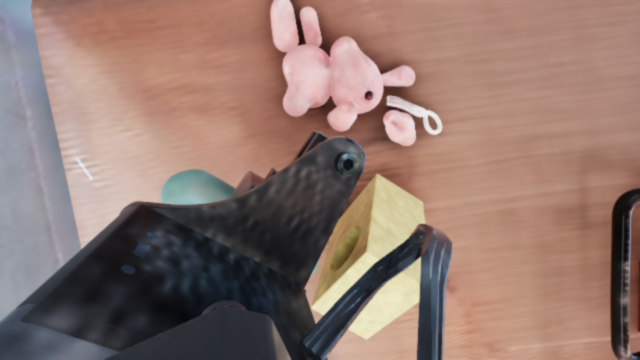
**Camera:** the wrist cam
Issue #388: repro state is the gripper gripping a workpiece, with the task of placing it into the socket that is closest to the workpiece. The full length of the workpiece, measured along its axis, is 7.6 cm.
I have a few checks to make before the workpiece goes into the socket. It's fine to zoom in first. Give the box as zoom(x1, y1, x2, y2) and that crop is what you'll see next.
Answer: zoom(70, 50, 380, 360)
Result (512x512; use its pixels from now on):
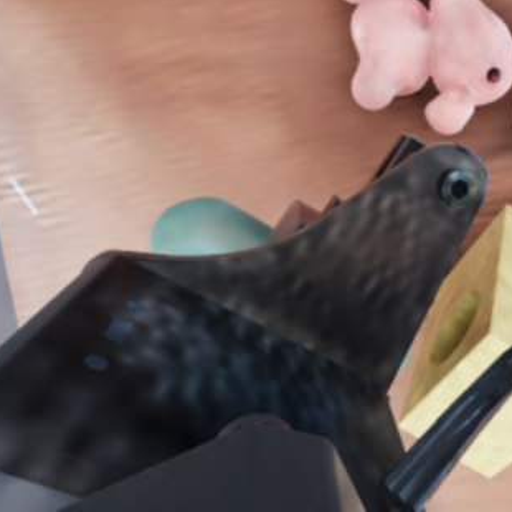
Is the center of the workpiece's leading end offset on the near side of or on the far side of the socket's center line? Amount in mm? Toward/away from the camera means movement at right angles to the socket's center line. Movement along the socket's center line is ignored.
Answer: Near side, 0.7 mm
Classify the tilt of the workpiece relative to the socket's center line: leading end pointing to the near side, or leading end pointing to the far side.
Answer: Far side
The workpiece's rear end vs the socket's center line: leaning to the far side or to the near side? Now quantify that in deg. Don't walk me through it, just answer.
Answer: Near side, 10.4°
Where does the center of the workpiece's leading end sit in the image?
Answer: [403, 361]
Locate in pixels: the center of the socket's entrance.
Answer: [454, 328]
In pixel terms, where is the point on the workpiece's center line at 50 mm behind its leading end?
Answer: [251, 270]
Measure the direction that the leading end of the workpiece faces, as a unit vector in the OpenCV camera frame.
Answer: [0.79, 0.56, 0.26]
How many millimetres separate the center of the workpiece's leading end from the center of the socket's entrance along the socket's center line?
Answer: 8.7 mm
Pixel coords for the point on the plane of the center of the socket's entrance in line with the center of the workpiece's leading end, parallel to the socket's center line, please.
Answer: [428, 376]
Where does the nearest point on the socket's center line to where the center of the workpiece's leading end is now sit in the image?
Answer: [429, 313]
